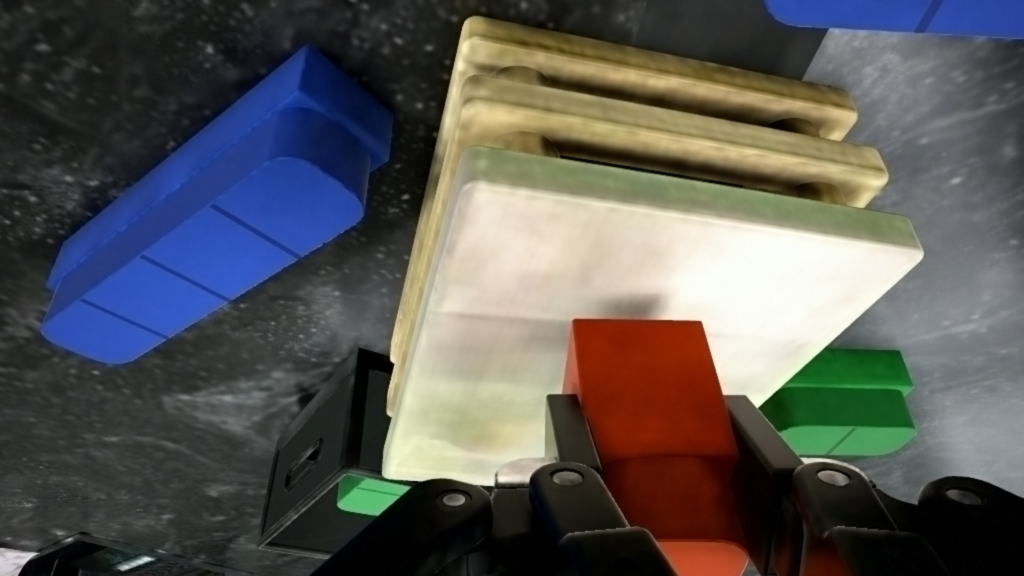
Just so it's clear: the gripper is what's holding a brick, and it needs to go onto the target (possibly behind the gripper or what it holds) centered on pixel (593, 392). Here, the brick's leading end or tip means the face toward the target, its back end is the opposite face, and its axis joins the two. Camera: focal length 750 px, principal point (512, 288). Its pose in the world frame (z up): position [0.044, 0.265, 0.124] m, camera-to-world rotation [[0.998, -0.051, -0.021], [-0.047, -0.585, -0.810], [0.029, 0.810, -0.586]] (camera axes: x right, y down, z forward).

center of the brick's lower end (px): (603, 471)
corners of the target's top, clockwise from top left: (461, 180), (934, 253), (659, 498), (378, 479)
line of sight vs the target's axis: 62°
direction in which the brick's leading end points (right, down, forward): [-0.02, -0.68, 0.73]
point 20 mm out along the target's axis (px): (600, 454)
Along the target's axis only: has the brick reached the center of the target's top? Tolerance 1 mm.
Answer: no
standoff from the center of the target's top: 21.7 mm
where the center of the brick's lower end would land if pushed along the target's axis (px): (596, 403)
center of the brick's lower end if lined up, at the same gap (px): (600, 460)
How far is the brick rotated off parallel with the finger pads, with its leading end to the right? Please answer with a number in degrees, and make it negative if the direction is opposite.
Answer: -1
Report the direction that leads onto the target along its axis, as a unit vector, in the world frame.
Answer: [0.00, 0.00, -1.00]
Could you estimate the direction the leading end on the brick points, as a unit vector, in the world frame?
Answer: [0.00, -0.19, -0.98]
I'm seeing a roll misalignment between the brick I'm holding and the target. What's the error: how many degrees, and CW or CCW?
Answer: 11° CCW
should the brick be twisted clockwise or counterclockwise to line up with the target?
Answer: clockwise
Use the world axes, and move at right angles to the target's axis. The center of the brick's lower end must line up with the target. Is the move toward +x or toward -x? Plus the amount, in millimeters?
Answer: 1.2 mm -x
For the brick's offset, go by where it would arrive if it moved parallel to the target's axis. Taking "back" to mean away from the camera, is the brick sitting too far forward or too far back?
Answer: too far back
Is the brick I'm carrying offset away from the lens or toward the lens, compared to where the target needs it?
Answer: It's offset away from the lens.
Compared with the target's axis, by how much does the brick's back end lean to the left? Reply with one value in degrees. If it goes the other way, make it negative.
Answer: -1
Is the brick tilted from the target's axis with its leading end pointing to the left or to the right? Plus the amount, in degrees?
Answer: 1° left
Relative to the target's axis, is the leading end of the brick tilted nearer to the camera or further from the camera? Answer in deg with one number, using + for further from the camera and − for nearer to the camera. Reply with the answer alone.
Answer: 11
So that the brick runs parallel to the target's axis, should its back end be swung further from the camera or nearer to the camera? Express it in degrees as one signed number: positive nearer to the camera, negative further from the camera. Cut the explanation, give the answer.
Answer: -11
